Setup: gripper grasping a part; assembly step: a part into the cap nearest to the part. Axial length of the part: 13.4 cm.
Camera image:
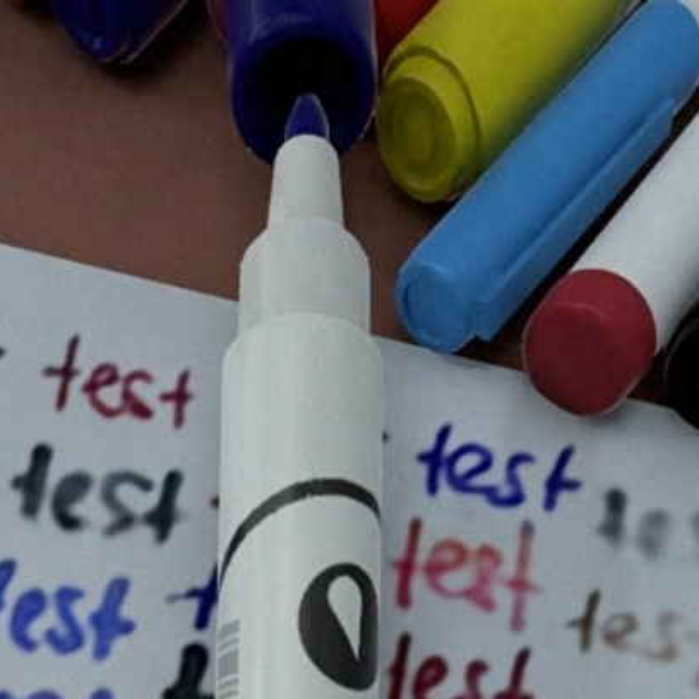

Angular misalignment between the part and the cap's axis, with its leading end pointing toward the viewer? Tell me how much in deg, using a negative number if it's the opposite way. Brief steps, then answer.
If it were straight, the part would be seen about 43° from end-on
It's seen about 44° from end-on
Its rear end leans 44 - 43 = 1° away from the viewer, so its leading end points toward the viewer
So: 1
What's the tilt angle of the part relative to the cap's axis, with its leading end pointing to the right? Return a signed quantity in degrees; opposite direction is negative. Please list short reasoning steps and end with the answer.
Leading end at (307, 96)
50 mm back along its center line: (298, 604)
If it were straight, that would be at (328, 599)
The difference has a component of 30.4 px to the left
At about 10.29 px/mm, that's 30.4 / 10.29 = 3.0 mm
Its rear end leans asin(3.0 / 50) = 3° that way, so its leading end points to the right
So: 3
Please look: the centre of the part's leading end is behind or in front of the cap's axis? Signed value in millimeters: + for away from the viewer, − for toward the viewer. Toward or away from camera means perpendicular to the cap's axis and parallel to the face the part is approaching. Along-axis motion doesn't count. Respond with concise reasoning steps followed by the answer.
Leading end at (307, 96), cap at (303, 104)
Gap along the axis ≈ 9.3 mm
Pushed straight in, it lands at (303, 4)
Its miss has a component of 99.2 px toward the viewer
Scale that way ≈ 10.43 px/mm
Offset = 99.2 / 10.43 = 9.5 mm
So: -9.5
